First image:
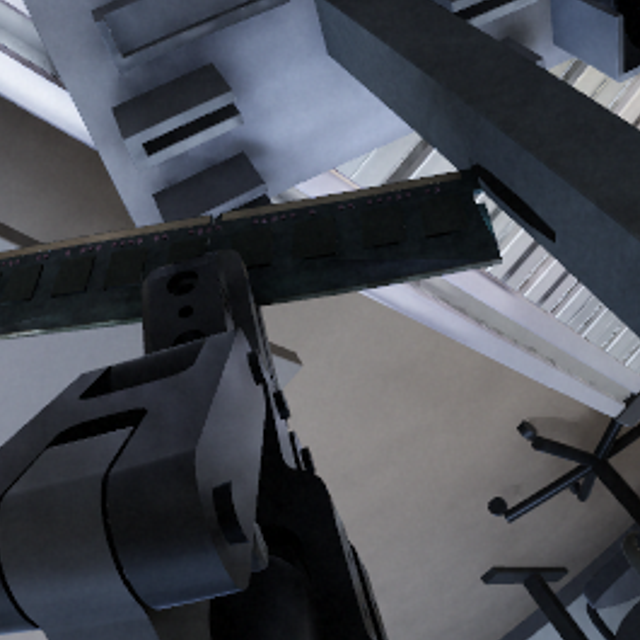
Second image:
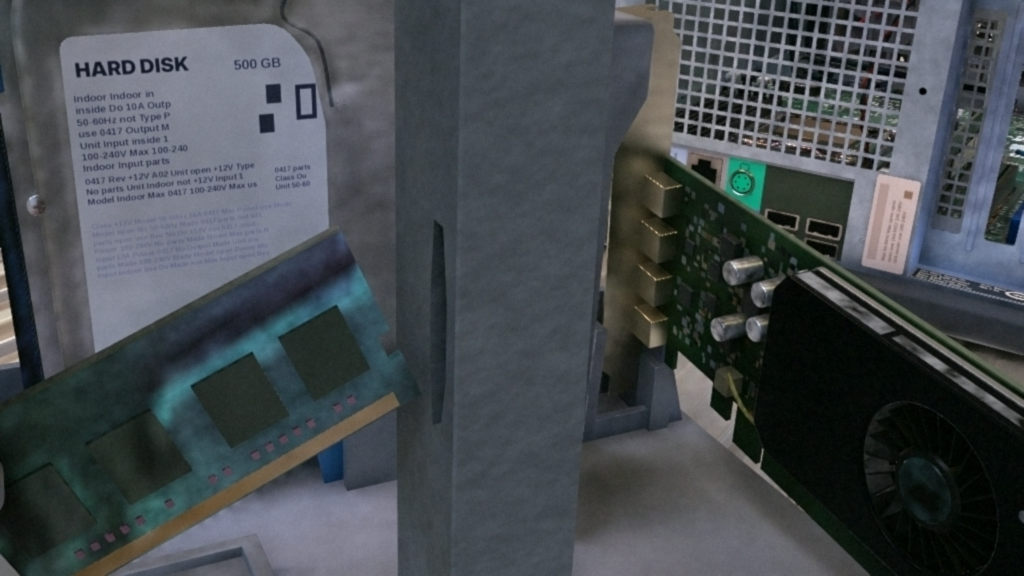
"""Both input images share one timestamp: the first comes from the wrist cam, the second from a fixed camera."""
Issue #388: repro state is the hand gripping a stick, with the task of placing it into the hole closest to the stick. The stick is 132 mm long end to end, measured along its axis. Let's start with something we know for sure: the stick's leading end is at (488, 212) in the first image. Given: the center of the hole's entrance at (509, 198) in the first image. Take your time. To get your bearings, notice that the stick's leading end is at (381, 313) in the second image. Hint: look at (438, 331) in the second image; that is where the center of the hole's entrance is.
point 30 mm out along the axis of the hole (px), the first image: (393, 258)
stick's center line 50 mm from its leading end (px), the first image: (261, 252)
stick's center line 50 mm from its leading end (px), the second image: (52, 495)
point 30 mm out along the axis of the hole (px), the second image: (229, 367)
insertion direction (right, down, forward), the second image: [0.90, -0.14, 0.41]
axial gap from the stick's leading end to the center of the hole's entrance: 7.7 mm
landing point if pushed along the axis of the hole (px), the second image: (431, 305)
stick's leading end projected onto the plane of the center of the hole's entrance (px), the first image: (517, 197)

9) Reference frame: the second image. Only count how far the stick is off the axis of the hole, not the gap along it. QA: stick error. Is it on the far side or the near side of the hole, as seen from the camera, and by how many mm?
Far side, 0.8 mm

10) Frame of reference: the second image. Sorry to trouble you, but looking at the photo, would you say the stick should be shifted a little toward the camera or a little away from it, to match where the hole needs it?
toward

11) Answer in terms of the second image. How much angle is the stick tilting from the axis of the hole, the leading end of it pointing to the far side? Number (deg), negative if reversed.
-12

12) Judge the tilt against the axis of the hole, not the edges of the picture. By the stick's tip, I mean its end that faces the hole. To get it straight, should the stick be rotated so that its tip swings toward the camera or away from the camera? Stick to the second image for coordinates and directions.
Away from the camera

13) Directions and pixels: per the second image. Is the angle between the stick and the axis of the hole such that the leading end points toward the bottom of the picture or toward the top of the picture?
up

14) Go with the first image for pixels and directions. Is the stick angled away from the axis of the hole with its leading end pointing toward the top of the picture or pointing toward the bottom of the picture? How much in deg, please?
down, 17°

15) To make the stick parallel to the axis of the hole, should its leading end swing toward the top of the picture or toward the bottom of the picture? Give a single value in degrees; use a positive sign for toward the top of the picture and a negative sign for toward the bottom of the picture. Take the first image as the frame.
17
